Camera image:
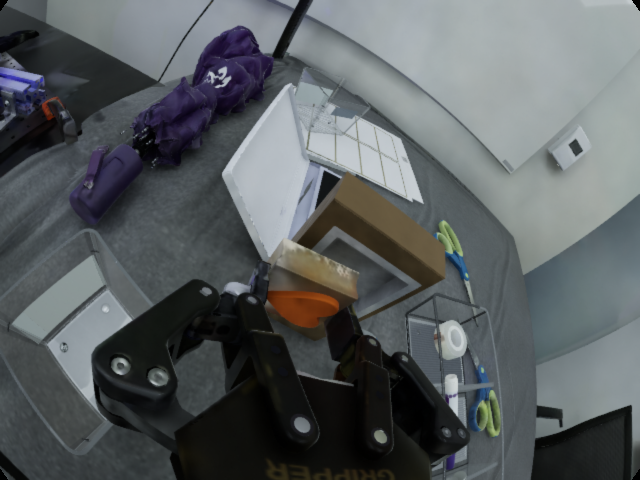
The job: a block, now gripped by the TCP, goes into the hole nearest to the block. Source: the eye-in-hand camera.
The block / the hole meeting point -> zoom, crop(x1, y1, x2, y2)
crop(210, 120, 500, 410)
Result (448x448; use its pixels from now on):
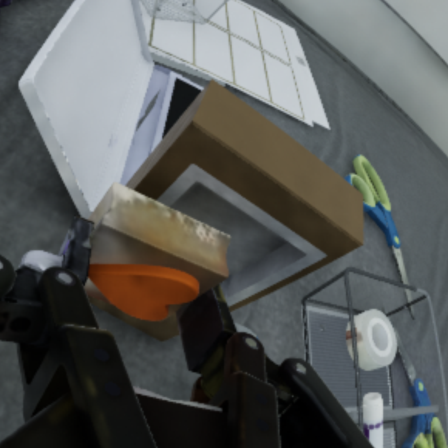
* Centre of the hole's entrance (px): x=214, y=249
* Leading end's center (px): x=144, y=241
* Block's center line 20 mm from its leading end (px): x=134, y=285
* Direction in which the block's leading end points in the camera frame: [0.13, -0.72, 0.68]
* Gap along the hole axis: 8 mm
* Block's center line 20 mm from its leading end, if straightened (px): x=125, y=283
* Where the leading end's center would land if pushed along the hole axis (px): x=151, y=226
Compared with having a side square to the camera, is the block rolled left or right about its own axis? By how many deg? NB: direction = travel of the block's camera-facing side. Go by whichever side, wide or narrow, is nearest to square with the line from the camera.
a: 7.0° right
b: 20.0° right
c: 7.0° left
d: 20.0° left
b
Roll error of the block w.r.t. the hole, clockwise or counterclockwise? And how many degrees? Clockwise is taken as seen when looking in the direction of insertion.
Counterclockwise, 0.3°
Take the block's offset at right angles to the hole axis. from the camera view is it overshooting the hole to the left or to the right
to the left
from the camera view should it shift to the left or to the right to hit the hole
to the right
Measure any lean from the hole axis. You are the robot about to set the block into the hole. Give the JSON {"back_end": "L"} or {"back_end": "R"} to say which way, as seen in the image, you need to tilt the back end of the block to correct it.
{"back_end": "L"}
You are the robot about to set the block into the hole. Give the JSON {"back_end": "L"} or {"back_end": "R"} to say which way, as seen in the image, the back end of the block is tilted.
{"back_end": "R"}
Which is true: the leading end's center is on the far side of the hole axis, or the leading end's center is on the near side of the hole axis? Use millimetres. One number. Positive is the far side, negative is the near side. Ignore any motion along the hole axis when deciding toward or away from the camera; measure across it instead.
0
